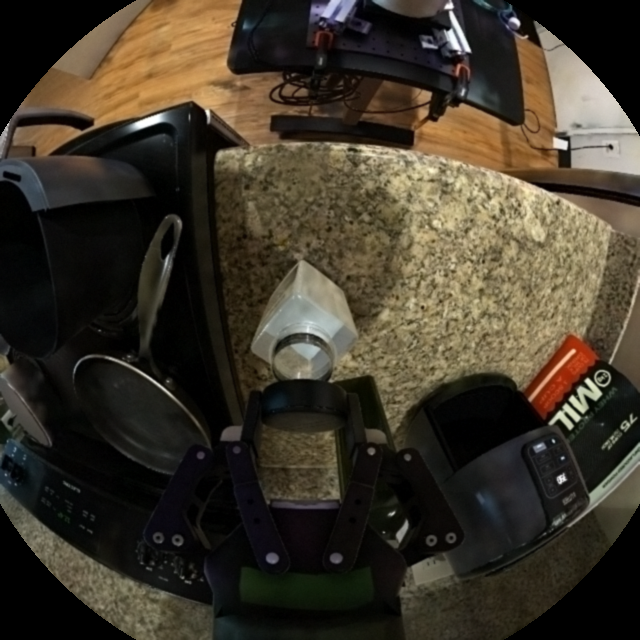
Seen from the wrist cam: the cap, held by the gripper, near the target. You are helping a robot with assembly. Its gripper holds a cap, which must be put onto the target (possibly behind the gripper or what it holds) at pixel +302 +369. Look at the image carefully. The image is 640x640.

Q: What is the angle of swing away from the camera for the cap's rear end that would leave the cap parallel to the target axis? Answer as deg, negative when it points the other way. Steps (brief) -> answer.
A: Leading end at (304, 396)
10 mm back along its center line: (304, 410)
If it were straight, that would be at (304, 406)
The difference has a component of 4.8 px farther from the camera
At about 1.09 px/mm, that's 4.8 / 1.09 = 4.4 mm
Its rear end leans asin(4.4 / 10) = 26° that way, so its leading end points closer to the camera
So: -26
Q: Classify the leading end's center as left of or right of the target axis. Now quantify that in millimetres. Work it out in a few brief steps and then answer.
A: Leading end at (304, 396), target at (302, 369)
Gap along the axis ≈ 30.6 mm
Pushed straight on, it lands at (305, 368)
Its miss has a component of 2.8 px right
Scale that way ≈ 1.33 px/mm
Offset = 2.8 / 1.33 = 2.1 mm
So: Right, 2.1 mm
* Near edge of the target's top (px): (303, 341)
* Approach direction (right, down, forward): [-0.03, -0.43, 0.90]
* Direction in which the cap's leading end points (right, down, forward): [-0.01, -0.79, 0.62]
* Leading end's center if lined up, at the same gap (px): (301, 396)
